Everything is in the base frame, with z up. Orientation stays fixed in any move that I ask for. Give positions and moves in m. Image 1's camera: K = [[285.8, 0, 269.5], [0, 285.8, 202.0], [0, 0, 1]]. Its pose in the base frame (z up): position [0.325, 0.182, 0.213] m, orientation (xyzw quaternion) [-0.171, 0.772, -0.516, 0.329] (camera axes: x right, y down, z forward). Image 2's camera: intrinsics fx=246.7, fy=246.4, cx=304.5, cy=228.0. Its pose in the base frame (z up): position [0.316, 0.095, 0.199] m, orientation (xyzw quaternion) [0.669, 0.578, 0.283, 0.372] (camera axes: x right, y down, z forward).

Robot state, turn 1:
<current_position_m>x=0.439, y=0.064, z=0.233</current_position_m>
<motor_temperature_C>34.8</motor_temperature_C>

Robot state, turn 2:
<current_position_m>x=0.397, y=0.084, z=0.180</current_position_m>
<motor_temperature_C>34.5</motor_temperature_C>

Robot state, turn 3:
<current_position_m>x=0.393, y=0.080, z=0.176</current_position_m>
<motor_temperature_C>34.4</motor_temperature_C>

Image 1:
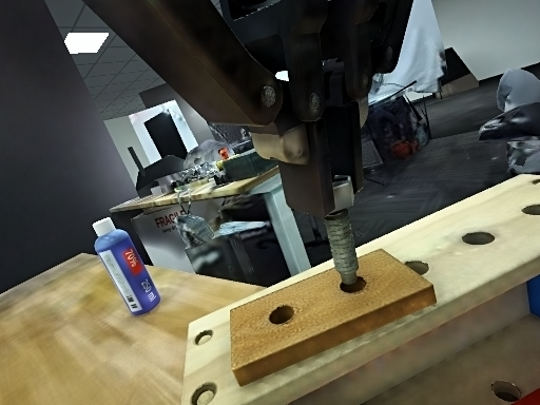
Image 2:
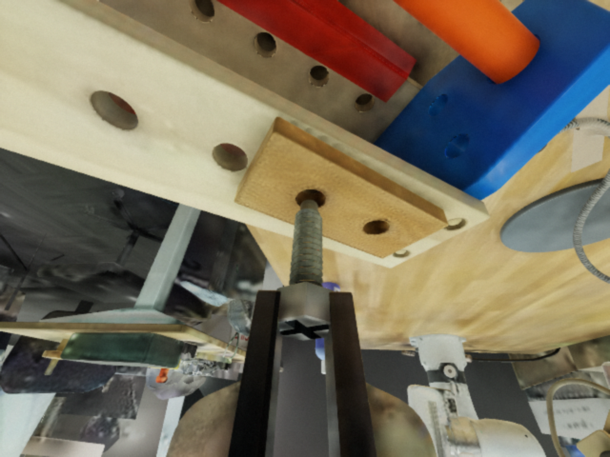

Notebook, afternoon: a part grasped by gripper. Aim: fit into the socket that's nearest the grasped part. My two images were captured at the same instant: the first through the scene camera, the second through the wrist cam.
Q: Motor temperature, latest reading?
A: 34.4 C
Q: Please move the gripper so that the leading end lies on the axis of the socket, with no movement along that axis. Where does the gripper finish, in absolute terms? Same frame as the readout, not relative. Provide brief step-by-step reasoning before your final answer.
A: Now at x=0.393, y=0.080, z=0.176
Move by x=-0.002, y=0.001, z=0.000
x: 0.393 - 0.002 = 0.391
y: 0.080 + 0.001 = 0.081
z: 0.176 + 0.000 = 0.176
Answer: x=0.391, y=0.081, z=0.176
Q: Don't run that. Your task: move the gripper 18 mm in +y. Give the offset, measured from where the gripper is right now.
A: x=0.000, y=0.018, z=0.000
